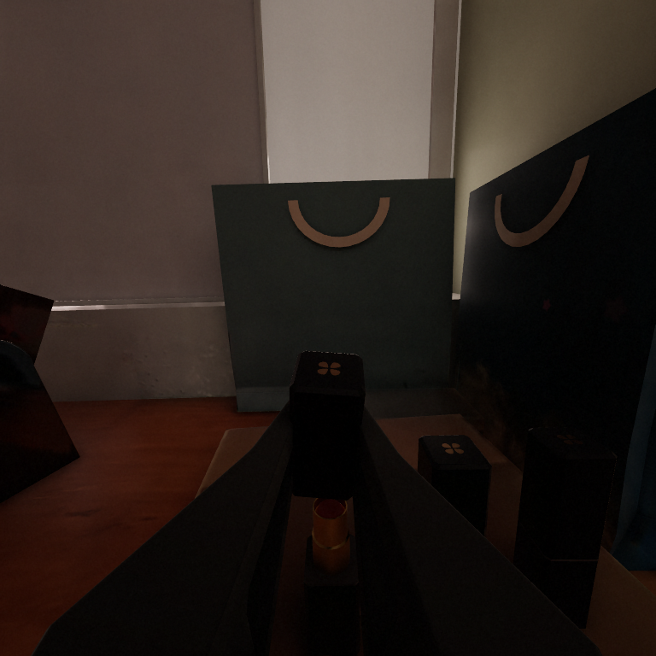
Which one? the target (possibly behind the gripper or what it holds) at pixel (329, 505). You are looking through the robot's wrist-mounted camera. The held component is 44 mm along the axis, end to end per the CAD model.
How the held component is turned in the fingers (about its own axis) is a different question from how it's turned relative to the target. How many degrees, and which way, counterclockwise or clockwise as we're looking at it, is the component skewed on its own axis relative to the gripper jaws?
2.4 degrees clockwise
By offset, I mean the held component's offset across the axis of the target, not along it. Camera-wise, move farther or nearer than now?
Farther
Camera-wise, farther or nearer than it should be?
Nearer
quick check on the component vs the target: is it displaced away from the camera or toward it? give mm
toward the camera, 3 mm
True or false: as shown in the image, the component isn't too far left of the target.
False
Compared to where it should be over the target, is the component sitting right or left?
left
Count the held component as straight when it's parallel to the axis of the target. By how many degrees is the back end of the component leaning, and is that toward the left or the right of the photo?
3.8°, toward the right.
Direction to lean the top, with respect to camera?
Away from the camera.
